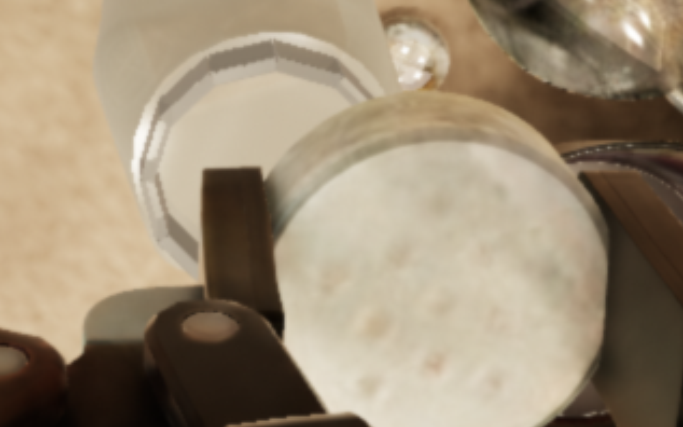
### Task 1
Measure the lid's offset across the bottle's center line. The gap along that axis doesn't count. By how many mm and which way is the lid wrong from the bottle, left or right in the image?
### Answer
14.6 mm right
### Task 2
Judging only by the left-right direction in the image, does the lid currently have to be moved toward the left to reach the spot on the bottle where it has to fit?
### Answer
Yes
